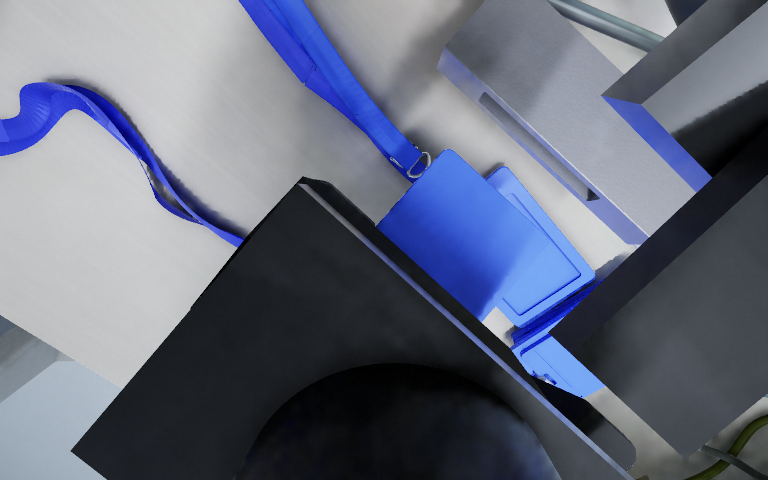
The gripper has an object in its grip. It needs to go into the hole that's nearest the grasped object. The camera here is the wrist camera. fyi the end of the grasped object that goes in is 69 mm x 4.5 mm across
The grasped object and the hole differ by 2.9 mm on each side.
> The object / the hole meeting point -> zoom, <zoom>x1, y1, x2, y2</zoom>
<zoom>410, 0, 730, 320</zoom>
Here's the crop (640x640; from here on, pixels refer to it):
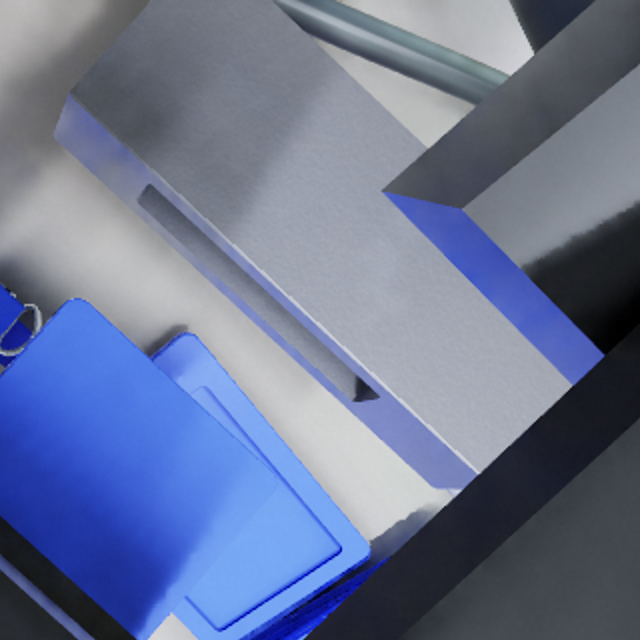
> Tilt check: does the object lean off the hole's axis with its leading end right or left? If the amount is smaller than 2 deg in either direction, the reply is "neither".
neither
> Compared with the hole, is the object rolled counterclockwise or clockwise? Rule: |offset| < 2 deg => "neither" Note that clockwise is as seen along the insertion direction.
neither
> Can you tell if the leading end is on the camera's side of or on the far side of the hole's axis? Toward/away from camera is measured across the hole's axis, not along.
far side
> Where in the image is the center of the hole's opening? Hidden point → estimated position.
(255, 297)
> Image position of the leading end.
(178, 387)
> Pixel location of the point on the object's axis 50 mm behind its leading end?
(43, 542)
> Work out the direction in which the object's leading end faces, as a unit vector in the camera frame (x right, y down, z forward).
[0.66, -0.75, 0.02]
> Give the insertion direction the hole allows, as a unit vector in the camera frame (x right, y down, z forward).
[0.67, -0.75, 0.02]
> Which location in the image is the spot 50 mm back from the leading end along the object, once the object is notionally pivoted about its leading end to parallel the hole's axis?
(42, 541)
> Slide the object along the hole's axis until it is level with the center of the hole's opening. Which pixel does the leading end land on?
(255, 301)
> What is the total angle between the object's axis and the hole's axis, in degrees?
0.4 deg
